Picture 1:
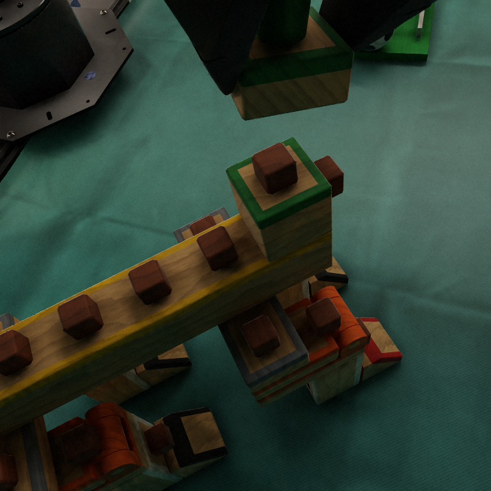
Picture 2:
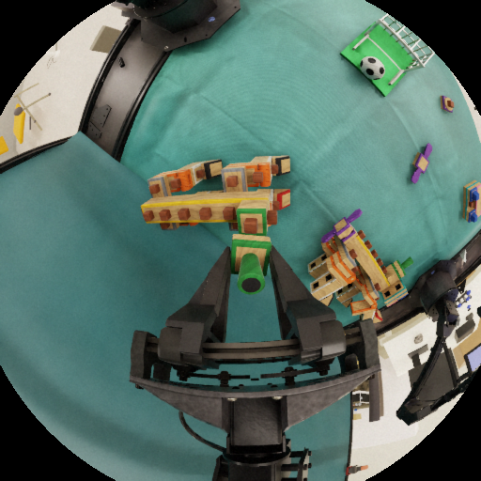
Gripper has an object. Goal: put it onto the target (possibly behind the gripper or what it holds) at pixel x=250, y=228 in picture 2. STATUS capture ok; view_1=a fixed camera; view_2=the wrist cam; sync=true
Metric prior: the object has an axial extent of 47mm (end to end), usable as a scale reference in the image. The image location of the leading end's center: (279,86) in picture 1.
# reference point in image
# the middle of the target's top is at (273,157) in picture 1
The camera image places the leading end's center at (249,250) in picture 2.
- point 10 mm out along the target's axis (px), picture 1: (270,138)
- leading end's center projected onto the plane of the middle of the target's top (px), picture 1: (289,158)
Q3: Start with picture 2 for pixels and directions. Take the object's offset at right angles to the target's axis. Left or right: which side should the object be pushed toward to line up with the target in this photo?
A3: left
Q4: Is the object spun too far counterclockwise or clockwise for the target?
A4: Clockwise
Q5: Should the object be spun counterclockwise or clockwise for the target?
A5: Counterclockwise
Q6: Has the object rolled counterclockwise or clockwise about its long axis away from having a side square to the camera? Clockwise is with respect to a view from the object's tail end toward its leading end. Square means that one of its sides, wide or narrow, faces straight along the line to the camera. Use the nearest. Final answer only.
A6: clockwise
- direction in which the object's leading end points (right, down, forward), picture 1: [0.04, 0.67, 0.75]
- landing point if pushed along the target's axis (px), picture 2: (254,231)
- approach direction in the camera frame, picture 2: [0.20, -0.55, 0.81]
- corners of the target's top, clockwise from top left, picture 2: (243,223), (255,223), (256,234), (244,234)
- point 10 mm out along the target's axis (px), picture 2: (248,233)
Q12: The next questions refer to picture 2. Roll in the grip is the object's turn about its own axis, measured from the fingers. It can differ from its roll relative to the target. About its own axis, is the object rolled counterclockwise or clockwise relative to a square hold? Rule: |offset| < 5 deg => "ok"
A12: clockwise
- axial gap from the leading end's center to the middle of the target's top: 32.9 mm
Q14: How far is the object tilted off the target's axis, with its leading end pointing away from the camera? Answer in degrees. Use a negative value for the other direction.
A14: 9.9
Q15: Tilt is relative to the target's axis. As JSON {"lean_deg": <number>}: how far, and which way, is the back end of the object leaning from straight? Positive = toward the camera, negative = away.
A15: {"lean_deg": 9.9}
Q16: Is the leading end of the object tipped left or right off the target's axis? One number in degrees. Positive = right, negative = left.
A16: -8.5
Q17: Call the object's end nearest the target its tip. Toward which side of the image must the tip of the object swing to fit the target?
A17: Right
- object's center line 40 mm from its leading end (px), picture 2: (250,278)
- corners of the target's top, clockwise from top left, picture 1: (250,153), (280,139), (296,161), (265,176)
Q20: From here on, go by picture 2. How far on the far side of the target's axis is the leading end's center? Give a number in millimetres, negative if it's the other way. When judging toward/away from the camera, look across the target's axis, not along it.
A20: 1.9
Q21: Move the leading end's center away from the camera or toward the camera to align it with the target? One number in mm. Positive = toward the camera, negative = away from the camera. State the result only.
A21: 1.9
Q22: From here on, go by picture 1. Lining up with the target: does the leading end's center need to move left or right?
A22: left
